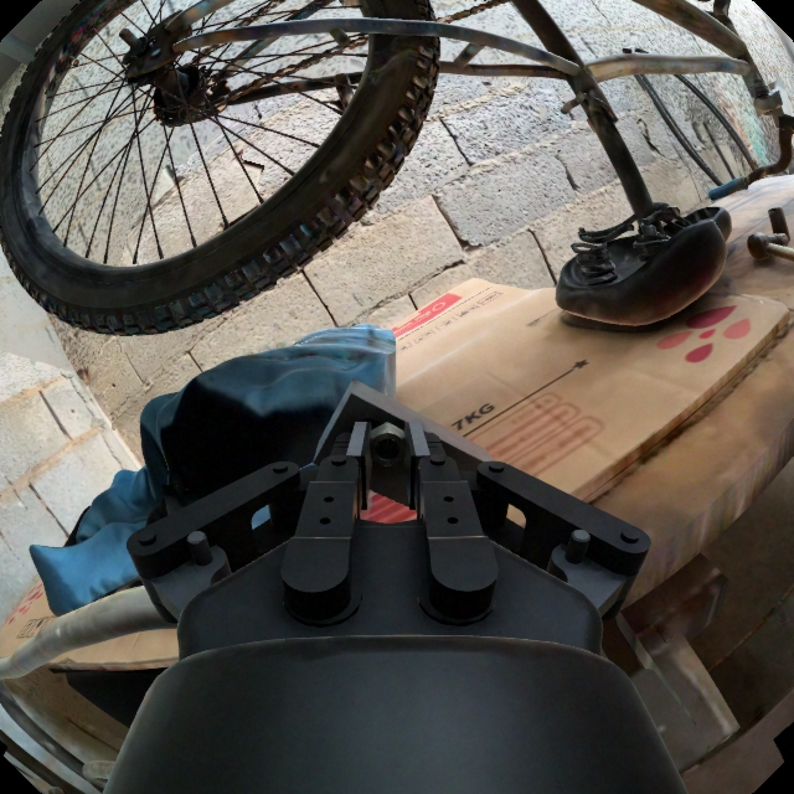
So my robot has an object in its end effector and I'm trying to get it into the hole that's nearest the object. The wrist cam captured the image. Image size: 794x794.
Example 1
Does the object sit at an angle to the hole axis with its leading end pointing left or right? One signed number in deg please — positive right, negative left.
3
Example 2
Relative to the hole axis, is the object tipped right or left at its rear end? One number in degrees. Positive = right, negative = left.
-3
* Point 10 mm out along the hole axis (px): (369, 446)
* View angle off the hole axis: 23°
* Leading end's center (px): (387, 439)
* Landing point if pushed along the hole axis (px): (386, 436)
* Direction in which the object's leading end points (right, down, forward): [-0.03, -0.26, 0.96]
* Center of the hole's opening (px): (369, 437)
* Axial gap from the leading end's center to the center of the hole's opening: 3.1 mm
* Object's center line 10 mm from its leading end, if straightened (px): (388, 448)
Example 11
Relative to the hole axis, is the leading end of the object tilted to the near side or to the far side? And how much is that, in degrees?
1° to the far side
